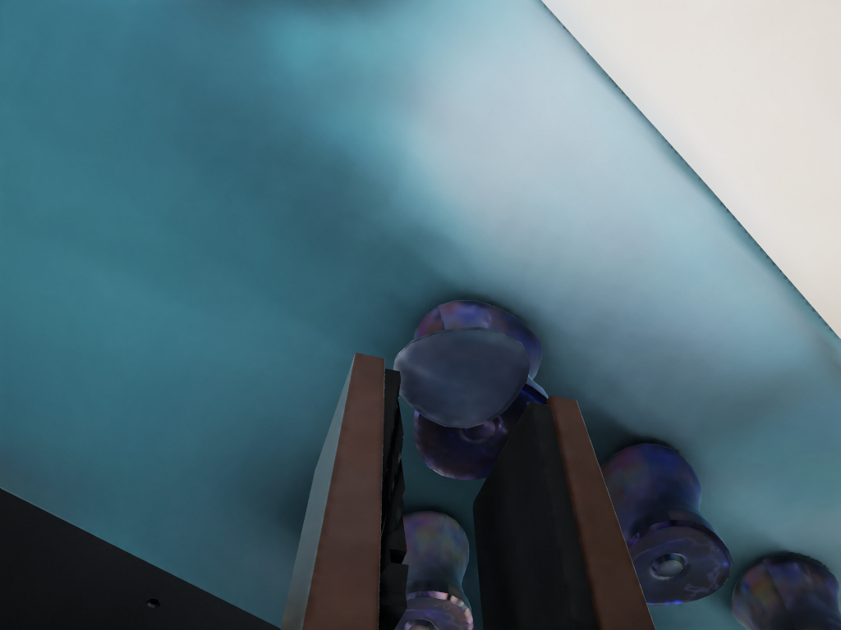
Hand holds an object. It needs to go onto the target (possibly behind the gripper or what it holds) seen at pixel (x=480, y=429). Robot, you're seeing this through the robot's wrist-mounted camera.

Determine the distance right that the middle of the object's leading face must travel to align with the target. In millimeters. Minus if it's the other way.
+2.0

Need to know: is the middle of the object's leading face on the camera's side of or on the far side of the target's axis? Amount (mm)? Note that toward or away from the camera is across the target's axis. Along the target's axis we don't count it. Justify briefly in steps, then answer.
Leading end at (461, 374), target at (480, 429)
Gap along the axis ≈ 2.0 mm
Pushed straight on, it lands at (460, 366)
Its miss has a component of 64.4 px towards the camera
Scale that way ≈ 5.09 px/mm
Offset = 64.4 / 5.09 = 12.7 mm
Answer: Camera's side, 12.7 mm

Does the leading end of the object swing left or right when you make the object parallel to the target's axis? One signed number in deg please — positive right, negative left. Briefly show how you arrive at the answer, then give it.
Leading end at (461, 374)
10 mm back along its center line: (466, 424)
If it were straight, that would be at (465, 417)
The difference has a component of 0.2 px right
At about 7.27 px/mm, that's 0.2 / 7.27 = 0.0 mm
Its back end leans asin(0.0 / 10) = 0° that way
Answer: 0

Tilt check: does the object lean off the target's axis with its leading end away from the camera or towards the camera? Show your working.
If it were straight, the object would be seen about 37° from end-on
It's seen about 43° from end-on
Its back end leans 43 - 37 = 6° away from the camera, so its leading end points towards the camera
Answer: Towards

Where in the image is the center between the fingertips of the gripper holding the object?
(440, 442)

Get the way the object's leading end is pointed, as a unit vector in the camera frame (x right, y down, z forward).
[-0.03, -0.63, 0.78]

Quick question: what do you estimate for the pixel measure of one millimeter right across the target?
6.3
